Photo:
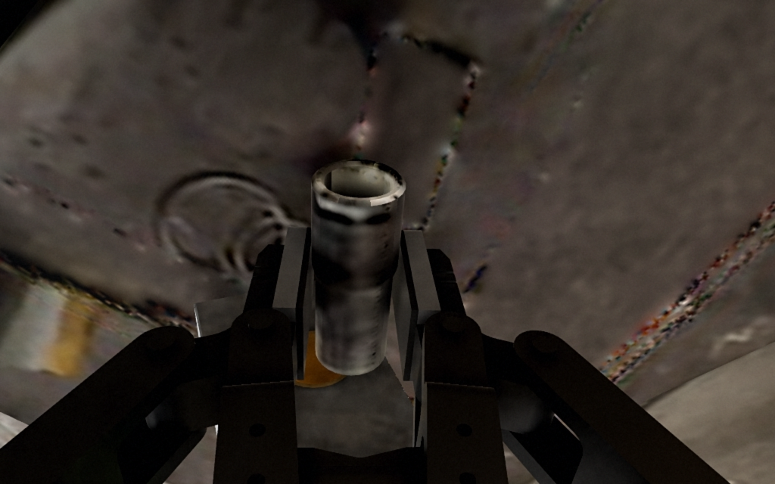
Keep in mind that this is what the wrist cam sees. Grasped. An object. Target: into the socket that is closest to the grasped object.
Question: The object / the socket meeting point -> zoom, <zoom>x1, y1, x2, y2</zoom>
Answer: <zoom>130, 84, 530, 484</zoom>
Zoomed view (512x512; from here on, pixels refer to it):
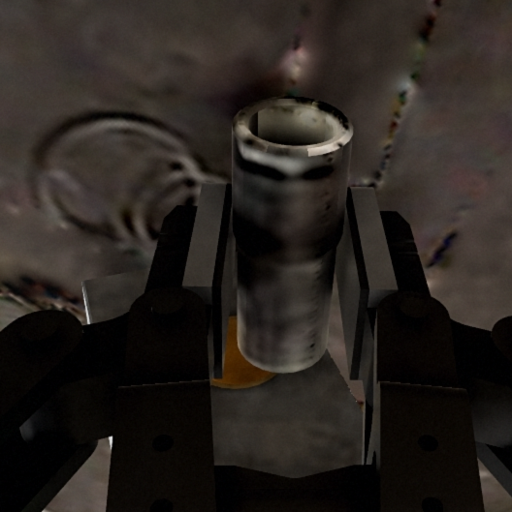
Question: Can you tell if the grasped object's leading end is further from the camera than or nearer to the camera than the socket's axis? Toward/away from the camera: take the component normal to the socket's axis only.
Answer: Nearer
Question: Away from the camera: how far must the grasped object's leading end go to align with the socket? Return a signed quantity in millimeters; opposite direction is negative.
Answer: 5.4
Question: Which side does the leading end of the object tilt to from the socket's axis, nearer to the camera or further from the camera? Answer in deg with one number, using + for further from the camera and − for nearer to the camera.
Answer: 1
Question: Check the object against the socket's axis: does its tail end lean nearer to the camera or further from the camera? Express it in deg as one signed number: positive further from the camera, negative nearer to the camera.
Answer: -1
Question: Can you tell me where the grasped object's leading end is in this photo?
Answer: (282, 342)
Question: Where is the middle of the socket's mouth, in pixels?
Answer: (237, 350)
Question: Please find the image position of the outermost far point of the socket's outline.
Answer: (238, 319)
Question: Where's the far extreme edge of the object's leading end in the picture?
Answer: (281, 311)
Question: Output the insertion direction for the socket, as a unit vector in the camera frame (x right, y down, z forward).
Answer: [-0.07, 0.84, 0.54]
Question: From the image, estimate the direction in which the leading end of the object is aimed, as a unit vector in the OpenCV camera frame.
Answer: [-0.07, 0.82, 0.56]
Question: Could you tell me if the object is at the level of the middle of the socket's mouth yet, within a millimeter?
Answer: No
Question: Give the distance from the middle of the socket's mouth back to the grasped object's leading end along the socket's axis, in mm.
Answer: 7.7 mm
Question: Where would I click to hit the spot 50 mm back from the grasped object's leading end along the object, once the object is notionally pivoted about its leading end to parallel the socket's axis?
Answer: (290, 156)
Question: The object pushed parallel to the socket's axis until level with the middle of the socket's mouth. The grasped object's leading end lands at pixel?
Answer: (281, 366)
